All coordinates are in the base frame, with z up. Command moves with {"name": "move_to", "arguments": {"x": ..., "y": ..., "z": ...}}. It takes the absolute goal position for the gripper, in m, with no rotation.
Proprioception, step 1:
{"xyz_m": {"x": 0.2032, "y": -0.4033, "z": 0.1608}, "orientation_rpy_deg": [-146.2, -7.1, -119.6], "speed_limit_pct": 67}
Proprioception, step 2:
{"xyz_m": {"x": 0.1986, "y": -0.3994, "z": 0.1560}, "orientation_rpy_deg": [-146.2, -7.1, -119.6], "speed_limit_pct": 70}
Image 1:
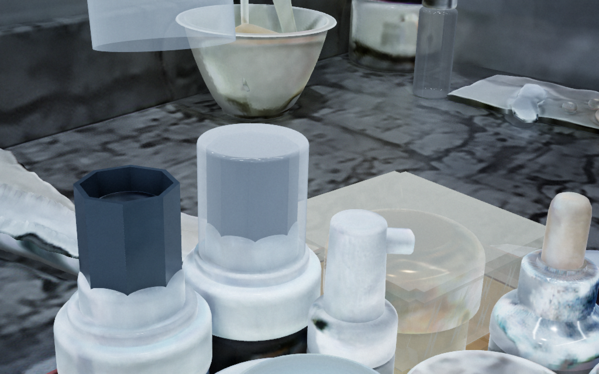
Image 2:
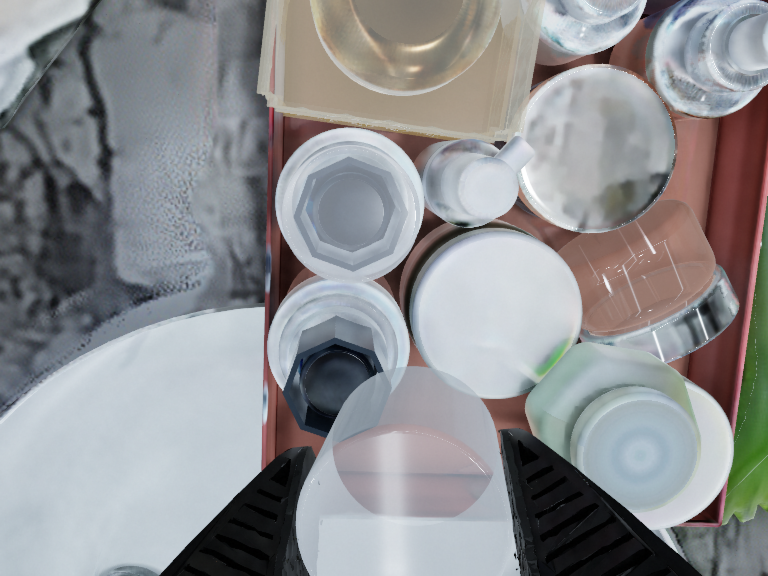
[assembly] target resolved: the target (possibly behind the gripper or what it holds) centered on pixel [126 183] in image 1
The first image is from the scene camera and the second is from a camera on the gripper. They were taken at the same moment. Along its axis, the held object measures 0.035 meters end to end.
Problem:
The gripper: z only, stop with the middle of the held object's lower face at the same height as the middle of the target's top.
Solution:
{"name": "move_to", "arguments": {"x": 0.1986, "y": -0.3994, "z": 0.1186}}

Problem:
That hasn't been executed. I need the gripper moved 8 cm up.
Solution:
{"name": "move_to", "arguments": {"x": 0.1986, "y": -0.3994, "z": 0.2360}}
